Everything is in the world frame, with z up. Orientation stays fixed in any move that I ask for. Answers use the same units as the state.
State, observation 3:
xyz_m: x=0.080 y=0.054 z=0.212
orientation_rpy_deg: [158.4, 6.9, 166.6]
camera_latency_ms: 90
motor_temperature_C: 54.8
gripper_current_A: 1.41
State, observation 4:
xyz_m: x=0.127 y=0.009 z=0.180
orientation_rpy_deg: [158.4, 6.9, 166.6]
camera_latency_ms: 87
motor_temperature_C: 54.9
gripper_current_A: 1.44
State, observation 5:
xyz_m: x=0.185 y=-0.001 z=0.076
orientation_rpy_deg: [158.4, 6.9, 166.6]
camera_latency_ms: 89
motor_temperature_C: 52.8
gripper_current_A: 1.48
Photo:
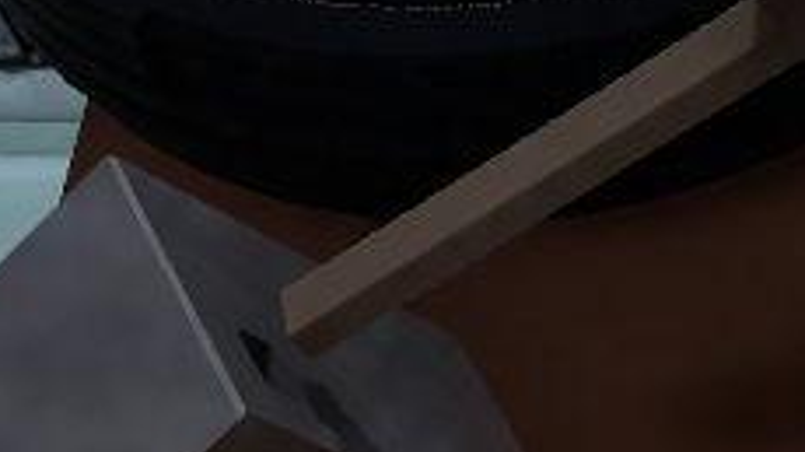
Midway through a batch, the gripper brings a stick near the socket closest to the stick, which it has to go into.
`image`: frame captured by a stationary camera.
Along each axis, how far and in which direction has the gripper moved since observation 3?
x=0.105 y=-0.055 z=-0.136

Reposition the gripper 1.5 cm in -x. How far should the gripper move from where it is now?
x=-0.015 y=0.000 z=0.000
